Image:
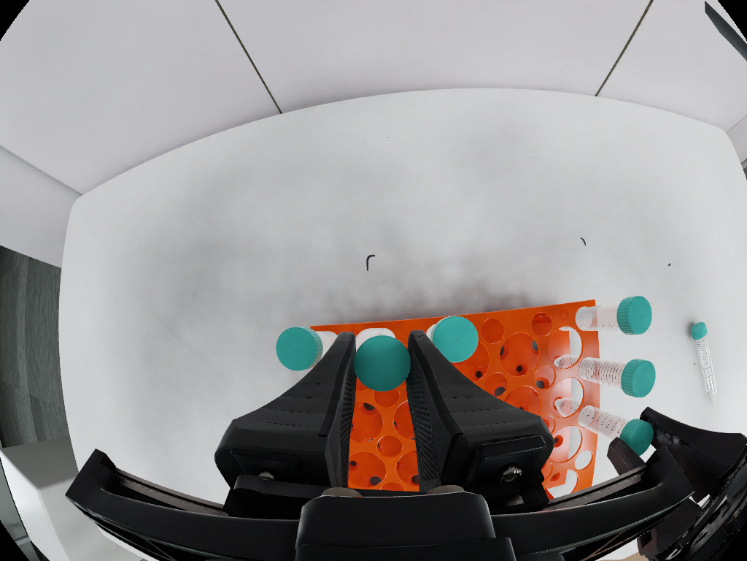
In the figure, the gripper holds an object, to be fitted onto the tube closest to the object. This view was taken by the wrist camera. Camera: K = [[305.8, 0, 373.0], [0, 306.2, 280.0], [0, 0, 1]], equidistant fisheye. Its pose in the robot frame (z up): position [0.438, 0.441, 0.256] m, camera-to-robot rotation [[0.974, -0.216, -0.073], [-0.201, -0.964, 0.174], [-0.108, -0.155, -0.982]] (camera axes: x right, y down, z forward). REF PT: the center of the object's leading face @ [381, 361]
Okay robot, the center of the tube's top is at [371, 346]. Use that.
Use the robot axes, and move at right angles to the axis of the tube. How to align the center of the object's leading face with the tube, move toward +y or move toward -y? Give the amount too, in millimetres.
+y, 6.2 mm
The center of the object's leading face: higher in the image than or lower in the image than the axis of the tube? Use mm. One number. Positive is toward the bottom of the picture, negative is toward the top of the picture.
5.2
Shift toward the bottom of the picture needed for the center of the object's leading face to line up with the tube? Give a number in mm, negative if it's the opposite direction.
-5.2
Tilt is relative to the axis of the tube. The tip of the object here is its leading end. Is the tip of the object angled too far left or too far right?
Too far left
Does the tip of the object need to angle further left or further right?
Further right
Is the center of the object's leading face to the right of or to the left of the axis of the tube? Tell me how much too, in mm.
Right, 5.8 mm
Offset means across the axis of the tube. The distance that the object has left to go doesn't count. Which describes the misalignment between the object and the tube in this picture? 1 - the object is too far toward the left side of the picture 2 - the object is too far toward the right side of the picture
2
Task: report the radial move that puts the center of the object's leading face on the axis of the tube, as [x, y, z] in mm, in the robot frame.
[-4.6, 6.2, 0.0]
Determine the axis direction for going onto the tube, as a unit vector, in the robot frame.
[0.00, 0.00, -1.00]
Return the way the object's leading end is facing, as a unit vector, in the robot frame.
[-0.11, -0.03, -0.99]
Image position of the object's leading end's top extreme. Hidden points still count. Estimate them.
[381, 335]
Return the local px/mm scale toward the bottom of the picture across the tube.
2.2
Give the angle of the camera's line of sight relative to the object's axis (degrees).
4°
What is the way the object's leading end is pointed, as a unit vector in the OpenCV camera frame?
[0.00, 0.20, 0.98]
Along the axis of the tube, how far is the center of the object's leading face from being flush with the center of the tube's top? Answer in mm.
Unclear from nearly end-on: roughly 11 to 26 mm. A side view would settle it.
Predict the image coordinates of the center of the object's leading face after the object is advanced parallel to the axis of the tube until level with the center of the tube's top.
[384, 358]
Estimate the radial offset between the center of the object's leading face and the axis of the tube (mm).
7.8 mm
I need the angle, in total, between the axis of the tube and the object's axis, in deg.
7°
